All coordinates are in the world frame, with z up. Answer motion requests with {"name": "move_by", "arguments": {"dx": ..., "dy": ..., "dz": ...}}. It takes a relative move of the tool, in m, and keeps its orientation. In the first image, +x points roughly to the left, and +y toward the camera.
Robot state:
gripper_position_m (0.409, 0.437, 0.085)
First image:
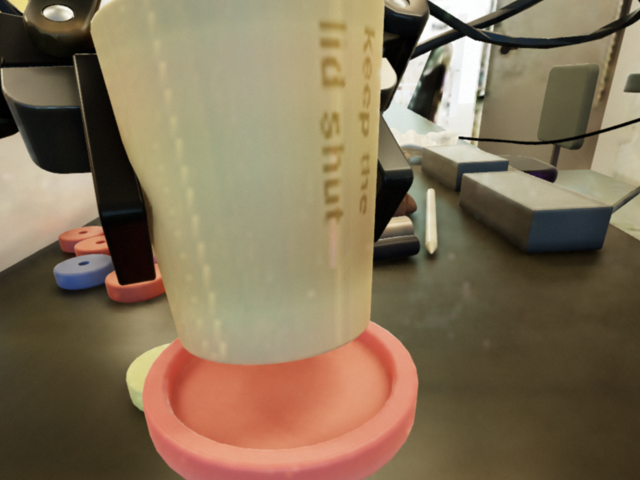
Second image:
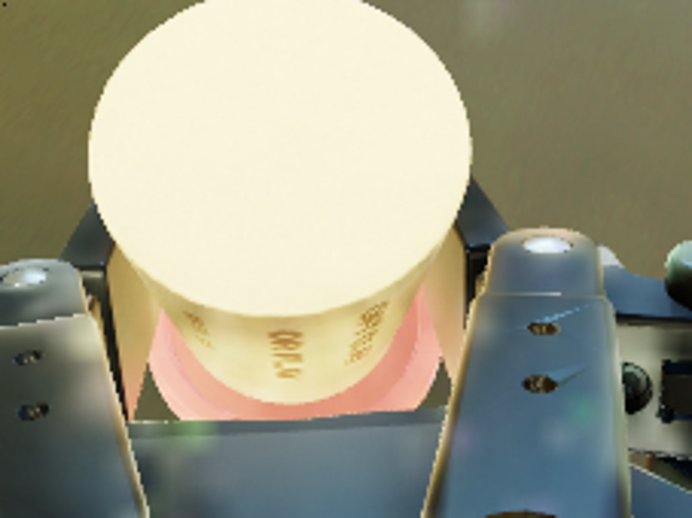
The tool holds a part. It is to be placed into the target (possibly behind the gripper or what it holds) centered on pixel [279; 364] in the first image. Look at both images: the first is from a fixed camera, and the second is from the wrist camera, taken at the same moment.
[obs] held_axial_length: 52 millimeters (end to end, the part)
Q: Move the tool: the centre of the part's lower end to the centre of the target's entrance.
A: {"name": "move_by", "arguments": {"dx": 0.000, "dy": 0.003, "dz": -0.008}}
